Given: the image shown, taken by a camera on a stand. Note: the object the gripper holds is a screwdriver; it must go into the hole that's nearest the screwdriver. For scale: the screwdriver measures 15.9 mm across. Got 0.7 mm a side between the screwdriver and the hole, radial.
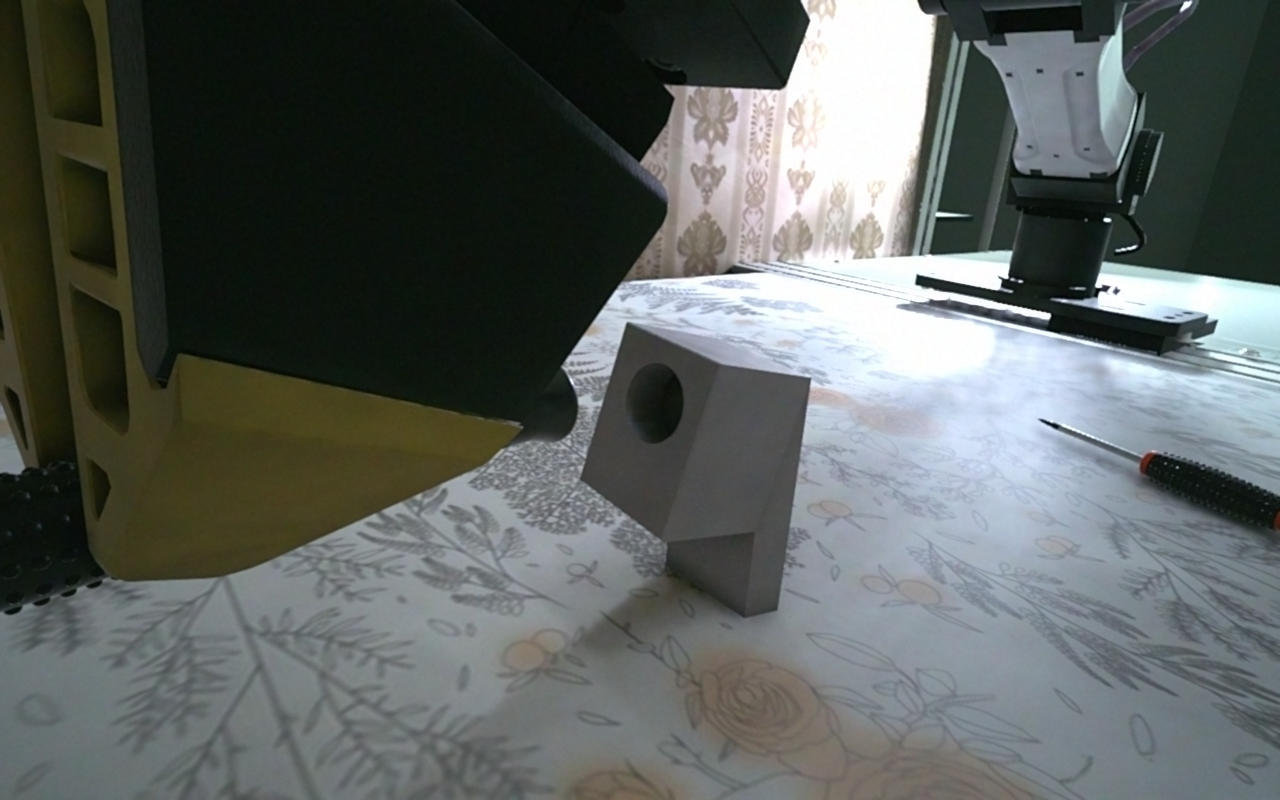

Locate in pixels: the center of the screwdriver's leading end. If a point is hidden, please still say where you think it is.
(551, 399)

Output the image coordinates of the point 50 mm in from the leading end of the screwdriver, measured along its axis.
(278, 471)

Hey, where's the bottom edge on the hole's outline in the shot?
(650, 443)

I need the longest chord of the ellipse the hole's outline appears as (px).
81 px

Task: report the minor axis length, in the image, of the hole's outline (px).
58 px

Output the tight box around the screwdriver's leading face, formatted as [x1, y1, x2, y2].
[522, 356, 582, 440]

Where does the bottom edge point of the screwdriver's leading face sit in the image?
(555, 440)

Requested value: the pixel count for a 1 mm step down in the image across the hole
4.7

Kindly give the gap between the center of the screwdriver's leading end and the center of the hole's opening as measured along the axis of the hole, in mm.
26.4 mm

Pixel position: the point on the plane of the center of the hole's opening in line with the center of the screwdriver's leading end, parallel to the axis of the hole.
(651, 406)

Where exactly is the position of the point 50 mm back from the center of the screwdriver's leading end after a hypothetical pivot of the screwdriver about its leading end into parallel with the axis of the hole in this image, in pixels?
(255, 376)

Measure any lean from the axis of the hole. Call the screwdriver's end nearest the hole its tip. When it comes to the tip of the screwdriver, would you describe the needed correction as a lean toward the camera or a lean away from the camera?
Toward

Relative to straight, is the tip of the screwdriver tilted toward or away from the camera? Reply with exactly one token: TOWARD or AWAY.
AWAY

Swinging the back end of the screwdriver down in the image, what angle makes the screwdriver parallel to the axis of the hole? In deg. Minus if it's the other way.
-14

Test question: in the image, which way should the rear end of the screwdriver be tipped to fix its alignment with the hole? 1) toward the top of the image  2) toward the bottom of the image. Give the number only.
1

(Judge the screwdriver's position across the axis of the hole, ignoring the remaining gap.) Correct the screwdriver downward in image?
No

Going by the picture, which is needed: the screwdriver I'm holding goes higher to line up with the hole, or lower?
higher
